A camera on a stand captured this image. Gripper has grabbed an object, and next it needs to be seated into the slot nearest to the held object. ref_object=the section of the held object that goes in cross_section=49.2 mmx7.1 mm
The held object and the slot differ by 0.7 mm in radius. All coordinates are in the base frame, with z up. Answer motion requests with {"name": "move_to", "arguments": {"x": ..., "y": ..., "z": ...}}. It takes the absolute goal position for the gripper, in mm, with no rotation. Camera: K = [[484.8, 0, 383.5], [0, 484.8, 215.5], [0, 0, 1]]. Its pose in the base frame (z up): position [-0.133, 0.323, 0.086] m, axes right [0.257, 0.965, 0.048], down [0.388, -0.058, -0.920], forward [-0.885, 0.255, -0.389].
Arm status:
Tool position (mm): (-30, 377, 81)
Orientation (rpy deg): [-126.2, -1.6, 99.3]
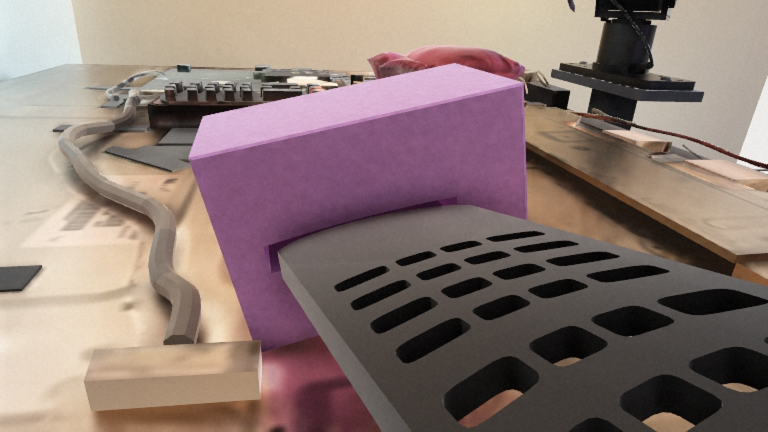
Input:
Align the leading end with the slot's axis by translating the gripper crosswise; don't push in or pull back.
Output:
{"name": "move_to", "arguments": {"x": -30, "y": 376, "z": 80}}
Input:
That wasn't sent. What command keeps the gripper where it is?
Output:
{"name": "move_to", "arguments": {"x": -30, "y": 377, "z": 81}}
